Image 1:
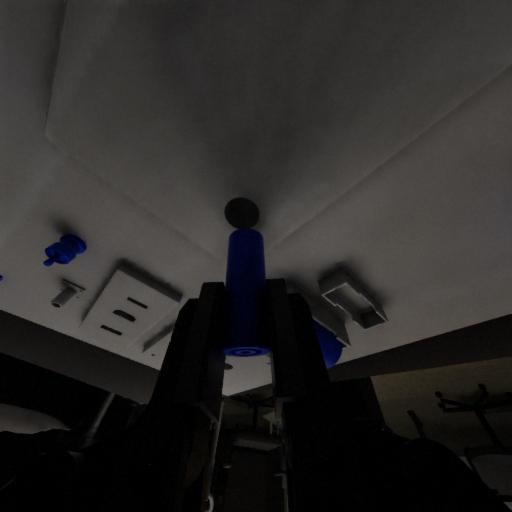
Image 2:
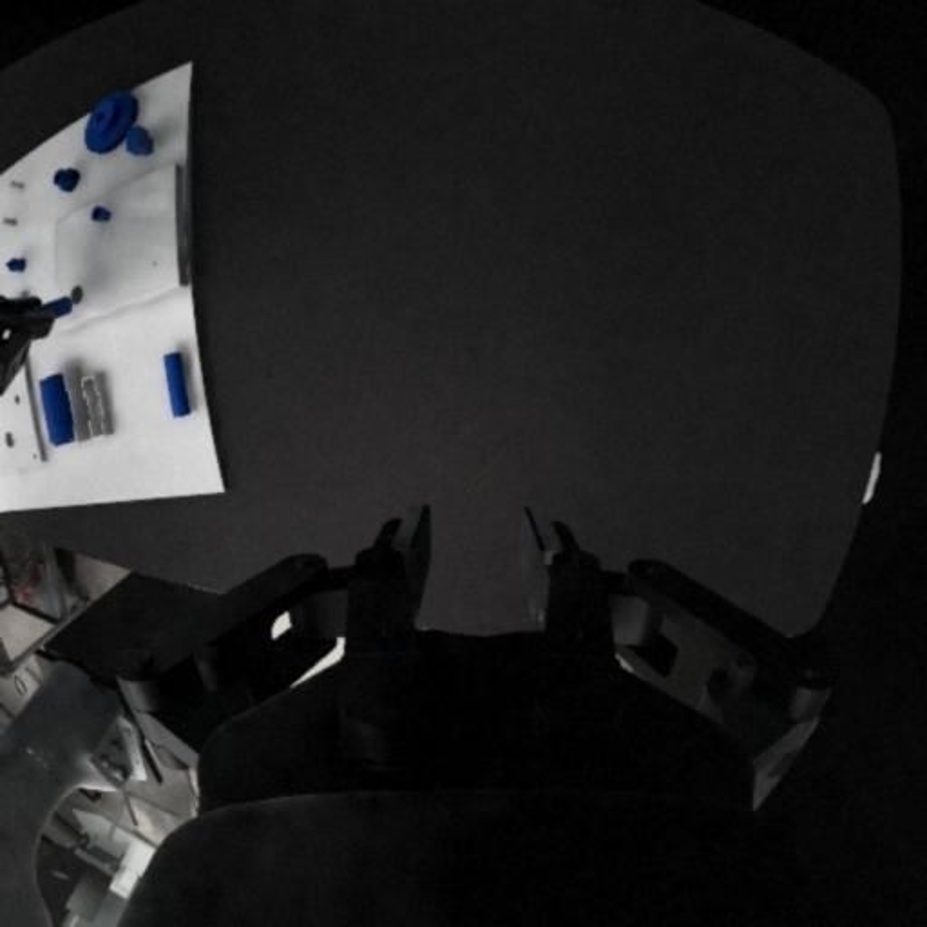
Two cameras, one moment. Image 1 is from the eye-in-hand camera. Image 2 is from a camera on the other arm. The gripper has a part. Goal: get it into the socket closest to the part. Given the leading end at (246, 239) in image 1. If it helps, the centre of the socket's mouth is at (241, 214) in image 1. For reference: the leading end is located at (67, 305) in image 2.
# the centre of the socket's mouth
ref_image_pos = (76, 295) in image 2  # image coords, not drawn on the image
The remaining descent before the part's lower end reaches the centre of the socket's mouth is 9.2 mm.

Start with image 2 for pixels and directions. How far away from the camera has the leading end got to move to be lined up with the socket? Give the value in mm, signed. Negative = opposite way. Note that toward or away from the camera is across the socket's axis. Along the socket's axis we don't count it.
-1.7

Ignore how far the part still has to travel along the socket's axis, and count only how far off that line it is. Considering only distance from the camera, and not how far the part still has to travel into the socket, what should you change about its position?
Move it closer to the camera

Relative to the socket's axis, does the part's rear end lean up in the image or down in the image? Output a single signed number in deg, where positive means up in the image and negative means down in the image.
-15

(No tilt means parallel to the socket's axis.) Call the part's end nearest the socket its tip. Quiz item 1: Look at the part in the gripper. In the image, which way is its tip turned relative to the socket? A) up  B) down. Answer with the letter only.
A

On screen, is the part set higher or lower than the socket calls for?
lower

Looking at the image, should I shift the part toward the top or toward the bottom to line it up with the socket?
Shift it toward the top of the image.
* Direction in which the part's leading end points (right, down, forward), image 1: [-0.03, -0.80, 0.60]
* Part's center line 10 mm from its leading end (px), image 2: (59, 308)
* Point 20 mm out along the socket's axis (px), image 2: (60, 294)
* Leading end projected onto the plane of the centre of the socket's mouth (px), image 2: (74, 305)
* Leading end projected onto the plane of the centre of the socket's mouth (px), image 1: (248, 229)
